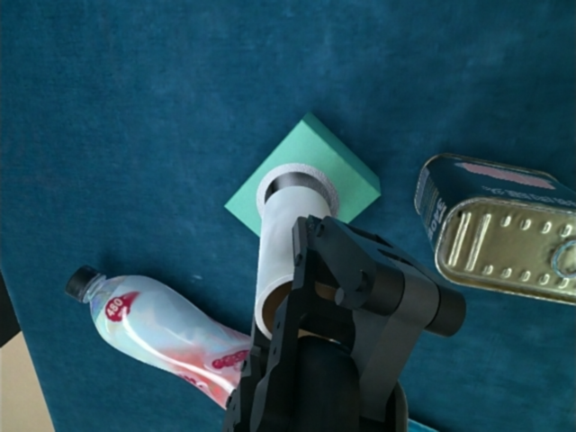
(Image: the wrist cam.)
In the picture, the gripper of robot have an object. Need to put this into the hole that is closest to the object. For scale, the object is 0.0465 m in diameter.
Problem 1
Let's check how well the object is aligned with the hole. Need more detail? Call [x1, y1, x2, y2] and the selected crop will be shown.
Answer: [230, 110, 380, 260]
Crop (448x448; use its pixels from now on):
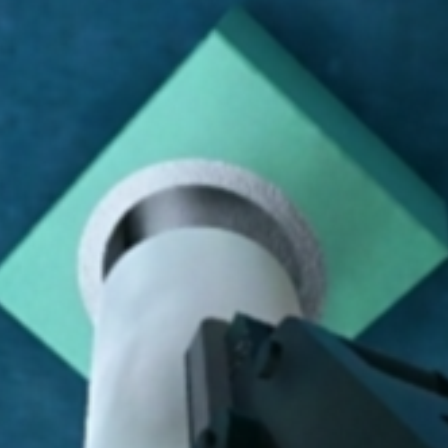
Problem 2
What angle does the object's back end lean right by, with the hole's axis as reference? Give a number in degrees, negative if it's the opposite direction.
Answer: 12
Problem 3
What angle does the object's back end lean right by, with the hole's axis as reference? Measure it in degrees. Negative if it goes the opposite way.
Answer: 12
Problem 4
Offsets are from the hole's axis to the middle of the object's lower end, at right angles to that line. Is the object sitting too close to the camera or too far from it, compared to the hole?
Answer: Too far
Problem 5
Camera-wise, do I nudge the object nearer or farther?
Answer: nearer
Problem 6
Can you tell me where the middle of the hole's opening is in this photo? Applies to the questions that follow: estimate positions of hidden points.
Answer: (200, 280)
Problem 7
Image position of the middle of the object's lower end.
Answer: (197, 320)
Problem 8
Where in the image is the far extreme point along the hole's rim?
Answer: (166, 363)
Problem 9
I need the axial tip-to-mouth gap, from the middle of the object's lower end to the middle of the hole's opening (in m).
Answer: 0.0173
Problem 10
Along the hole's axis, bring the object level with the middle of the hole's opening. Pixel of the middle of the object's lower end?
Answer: (209, 291)
